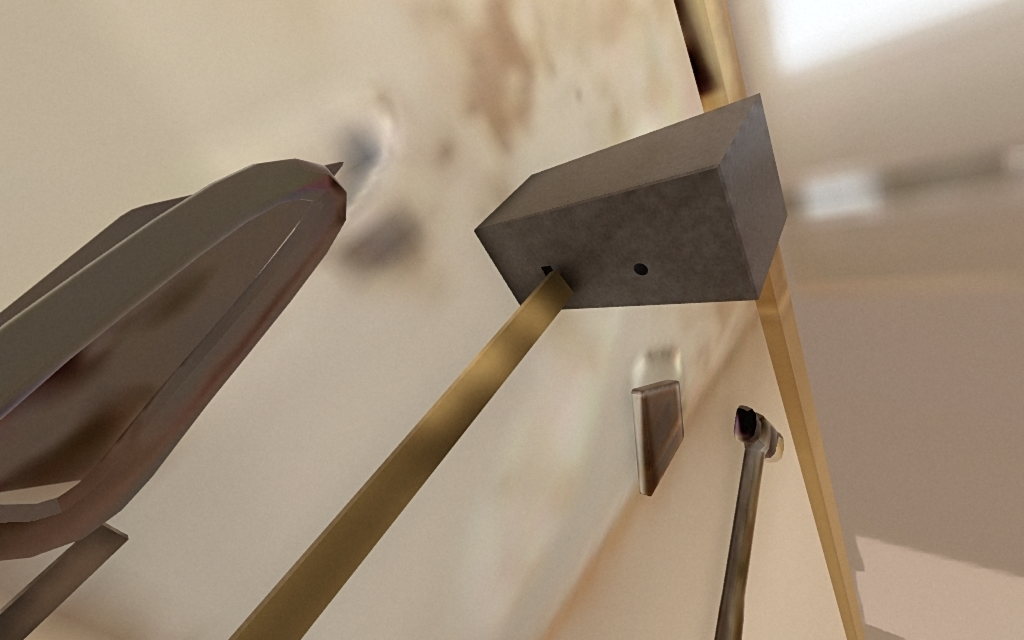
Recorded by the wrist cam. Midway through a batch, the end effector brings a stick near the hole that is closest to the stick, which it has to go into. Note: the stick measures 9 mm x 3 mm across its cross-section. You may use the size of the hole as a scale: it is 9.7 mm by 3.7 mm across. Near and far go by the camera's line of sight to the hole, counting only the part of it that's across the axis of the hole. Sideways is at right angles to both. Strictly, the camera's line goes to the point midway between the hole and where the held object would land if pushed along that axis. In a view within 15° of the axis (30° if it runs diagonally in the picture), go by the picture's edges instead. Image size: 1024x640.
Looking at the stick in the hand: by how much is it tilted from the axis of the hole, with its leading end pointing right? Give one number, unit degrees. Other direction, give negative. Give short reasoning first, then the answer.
Leading end at x=562, y=282
50 mm back along its center line: x=454, y=411
If it were straight, that would be at x=461, y=416
The difference has a component of 8.1 px left
At about 4.32 px/mm, that's 8.1 / 4.32 = 1.9 mm
Its back end leans asin(1.9 / 50) = 2° that way, so its leading end points right
So: +2
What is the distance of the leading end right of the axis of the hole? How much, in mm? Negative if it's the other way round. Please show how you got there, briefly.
Leading end at x=562, y=282, hole at x=552, y=279
Gap along the axis ≈ 0.4 mm
Pushed straight in, it lands at x=562, y=282
Its miss has a component of 9.3 px right
Scale that way ≈ 3.39 px/mm
Offset = 9.3 / 3.39 = 2.7 mm
So: +2.7
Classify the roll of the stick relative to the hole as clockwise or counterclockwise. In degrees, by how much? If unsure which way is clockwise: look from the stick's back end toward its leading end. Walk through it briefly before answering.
Across its leading end, its midline runs from x=552, y=270 to x=570, y=294
Matched to the hole, that would run from x=555, y=270 to x=568, y=295
So it's rolled about 13° counterclockwise
So: 13 deg counterclockwise
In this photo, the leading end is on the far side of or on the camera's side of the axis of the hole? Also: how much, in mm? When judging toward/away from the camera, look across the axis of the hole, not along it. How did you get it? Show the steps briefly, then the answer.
Leading end at x=562, y=282, hole at x=552, y=279
Gap along the axis ≈ 0.4 mm
Pushed straight in, it lands at x=562, y=282
Its miss has a component of 3.9 px towards the camera
Scale that way ≈ 2.2 px/mm
Offset = 3.9 / 2.2 = 1.8 mm
So: 1.8 mm to the camera's side
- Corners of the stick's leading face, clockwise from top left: x=549, y=272, x=556, y=269, x=574, y=293, x=567, y=295
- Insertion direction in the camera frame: [0.53, -0.66, 0.54]
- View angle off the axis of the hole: 50 deg
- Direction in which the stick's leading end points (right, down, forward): [0.56, -0.64, 0.53]
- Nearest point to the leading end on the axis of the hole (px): x=552, y=280
